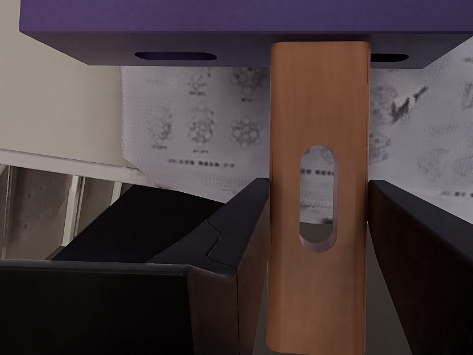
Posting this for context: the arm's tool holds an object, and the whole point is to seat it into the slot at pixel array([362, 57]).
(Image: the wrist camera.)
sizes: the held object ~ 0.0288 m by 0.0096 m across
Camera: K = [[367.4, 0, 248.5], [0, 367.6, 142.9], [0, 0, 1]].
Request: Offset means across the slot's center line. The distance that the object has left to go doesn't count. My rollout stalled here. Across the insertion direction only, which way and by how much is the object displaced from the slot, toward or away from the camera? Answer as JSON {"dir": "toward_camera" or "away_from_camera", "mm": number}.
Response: {"dir": "toward_camera", "mm": 20.1}

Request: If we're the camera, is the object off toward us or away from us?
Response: toward us

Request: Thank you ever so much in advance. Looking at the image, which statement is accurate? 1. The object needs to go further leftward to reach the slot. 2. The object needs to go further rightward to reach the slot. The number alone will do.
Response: 2

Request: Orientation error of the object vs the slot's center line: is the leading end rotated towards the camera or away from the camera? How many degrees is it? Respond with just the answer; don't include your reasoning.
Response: towards, 3.1 degrees

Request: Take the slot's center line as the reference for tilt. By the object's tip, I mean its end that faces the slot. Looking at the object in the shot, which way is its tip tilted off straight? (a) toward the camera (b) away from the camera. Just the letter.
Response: a

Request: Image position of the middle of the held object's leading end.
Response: [319, 45]

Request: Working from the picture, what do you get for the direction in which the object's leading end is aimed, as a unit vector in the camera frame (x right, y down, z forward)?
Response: [0.01, -1.00, -0.01]

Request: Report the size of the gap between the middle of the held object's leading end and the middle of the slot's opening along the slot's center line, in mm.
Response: 1.5 mm

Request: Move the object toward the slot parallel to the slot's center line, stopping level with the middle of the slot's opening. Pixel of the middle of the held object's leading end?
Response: [319, 40]

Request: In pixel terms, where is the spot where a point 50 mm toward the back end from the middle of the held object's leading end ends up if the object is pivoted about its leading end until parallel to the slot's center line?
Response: [315, 216]
